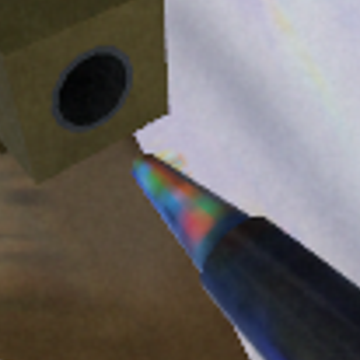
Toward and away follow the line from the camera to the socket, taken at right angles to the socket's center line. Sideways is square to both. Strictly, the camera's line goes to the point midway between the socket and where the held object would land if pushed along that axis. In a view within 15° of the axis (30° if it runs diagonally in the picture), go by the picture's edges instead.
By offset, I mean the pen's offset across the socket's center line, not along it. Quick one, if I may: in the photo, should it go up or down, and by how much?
Up, 2.8 mm

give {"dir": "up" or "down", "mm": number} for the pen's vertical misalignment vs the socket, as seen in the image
{"dir": "down", "mm": 2.8}

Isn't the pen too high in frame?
No

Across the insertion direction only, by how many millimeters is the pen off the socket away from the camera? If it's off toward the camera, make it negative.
+3.1 mm
